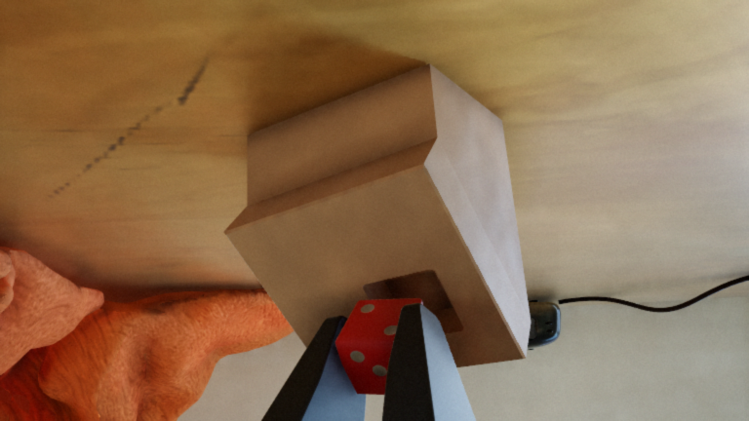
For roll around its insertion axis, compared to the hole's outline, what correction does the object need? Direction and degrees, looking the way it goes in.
Counterclockwise 13°
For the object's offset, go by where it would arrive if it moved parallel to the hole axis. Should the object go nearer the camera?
Yes
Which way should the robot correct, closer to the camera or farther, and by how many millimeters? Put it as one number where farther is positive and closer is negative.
-4.4 mm
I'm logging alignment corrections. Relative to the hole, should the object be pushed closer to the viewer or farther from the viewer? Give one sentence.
It should be pushed closer to the viewer.
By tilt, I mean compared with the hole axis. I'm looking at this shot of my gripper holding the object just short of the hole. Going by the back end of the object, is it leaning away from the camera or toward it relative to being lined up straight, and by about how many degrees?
Toward the camera, 5°
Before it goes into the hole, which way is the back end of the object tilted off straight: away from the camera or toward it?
The back end is tilted 5° toward the camera.
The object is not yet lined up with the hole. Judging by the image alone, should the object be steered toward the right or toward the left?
Toward the right
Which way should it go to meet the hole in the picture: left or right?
Right
